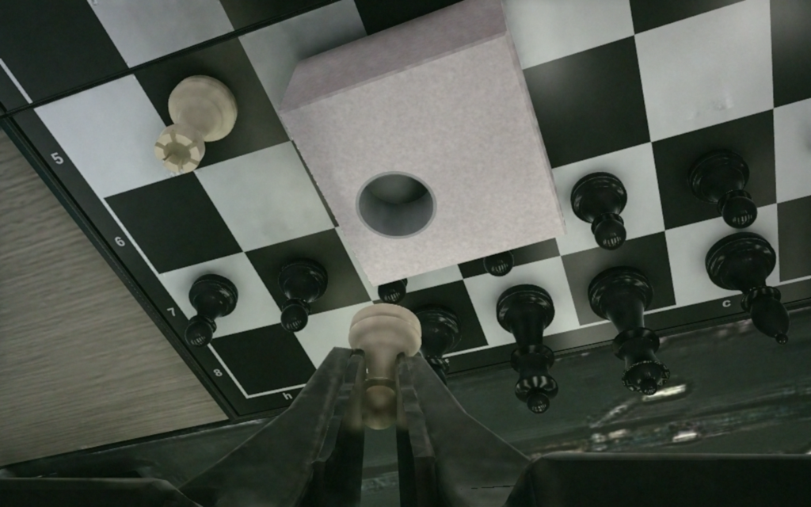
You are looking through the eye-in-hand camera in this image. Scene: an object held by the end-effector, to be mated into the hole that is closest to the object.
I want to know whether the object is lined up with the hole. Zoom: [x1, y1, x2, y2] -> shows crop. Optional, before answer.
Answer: [220, 60, 610, 450]
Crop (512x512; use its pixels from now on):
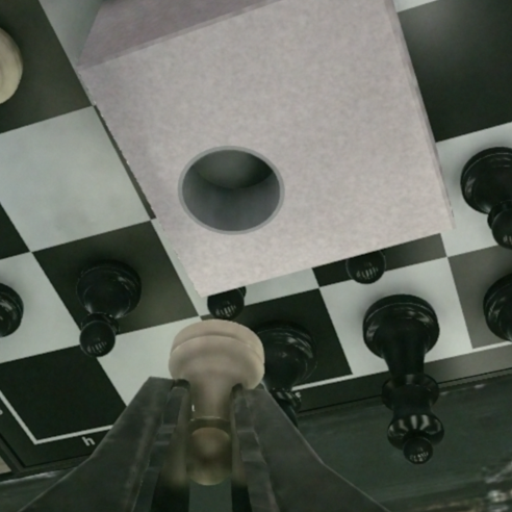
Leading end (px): (217, 346)
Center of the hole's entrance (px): (231, 191)
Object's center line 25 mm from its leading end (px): (206, 481)
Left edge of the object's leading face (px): (171, 343)
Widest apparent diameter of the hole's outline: 99 px
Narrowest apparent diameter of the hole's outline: 81 px
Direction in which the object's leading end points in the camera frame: [0.05, -0.74, 0.67]
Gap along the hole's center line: 31.9 mm
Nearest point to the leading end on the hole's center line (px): (221, 302)
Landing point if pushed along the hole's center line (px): (227, 233)
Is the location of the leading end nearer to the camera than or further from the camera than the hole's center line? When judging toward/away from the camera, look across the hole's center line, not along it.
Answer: Further
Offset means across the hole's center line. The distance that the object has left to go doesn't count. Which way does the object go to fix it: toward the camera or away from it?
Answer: Toward the camera, 9.9 mm.
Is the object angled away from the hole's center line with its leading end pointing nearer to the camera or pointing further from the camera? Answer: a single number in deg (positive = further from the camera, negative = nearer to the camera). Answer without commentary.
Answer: -9.8
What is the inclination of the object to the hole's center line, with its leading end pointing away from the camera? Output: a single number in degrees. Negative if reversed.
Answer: -9.8
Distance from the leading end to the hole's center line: 9.9 mm
